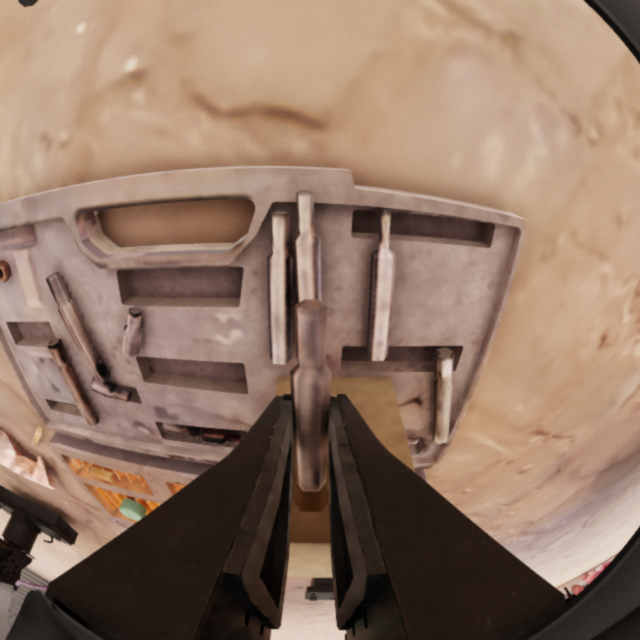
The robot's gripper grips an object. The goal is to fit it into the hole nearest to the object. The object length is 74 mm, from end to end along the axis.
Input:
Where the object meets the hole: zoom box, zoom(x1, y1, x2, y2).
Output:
zoom(240, 420, 360, 540)
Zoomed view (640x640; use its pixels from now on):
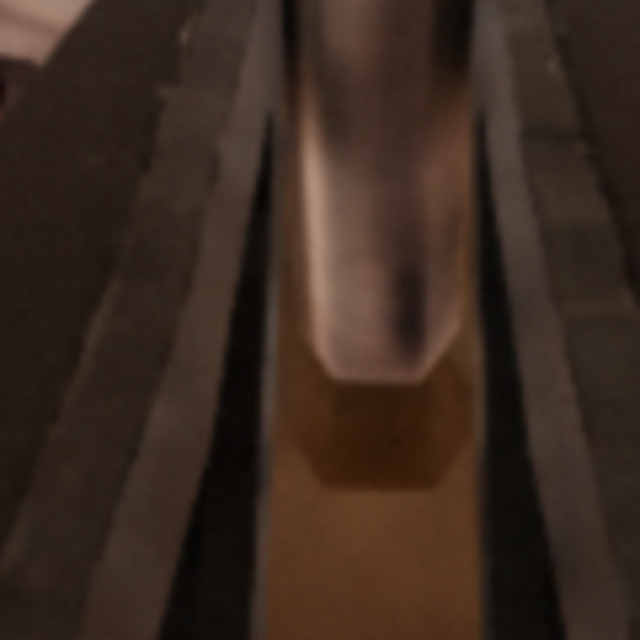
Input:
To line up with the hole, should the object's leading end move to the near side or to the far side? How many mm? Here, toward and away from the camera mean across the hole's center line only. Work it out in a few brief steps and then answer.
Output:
Leading end at (378, 330), hole at (380, 408)
Gap along the axis ≈ 5.8 mm
Pushed straight in, it lands at (378, 369)
Its miss has a component of 39.0 px to the far side
Scale that way ≈ 11.45 px/mm
Offset = 39.0 / 11.45 = 3.4 mm
Final answer: 3.4 mm to the near side
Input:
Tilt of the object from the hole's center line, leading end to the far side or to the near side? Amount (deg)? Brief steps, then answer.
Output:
Leading end at (378, 330)
30 mm back along its center line: (377, 60)
If it were straight, that would be at (379, 71)
The difference has a component of 11.4 px to the far side
At about 12.86 px/mm, that's 11.4 / 12.86 = 0.9 mm
Its rear end leans asin(0.9 / 30) = 2° that way, so its leading end points to the near side
Final answer: 2 degrees to the near side
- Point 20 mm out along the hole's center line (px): (380, 264)
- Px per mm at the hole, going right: 13.8
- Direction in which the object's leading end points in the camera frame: [-0.02, 0.88, 0.48]
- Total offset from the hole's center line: 3.4 mm
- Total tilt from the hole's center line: 2 degrees
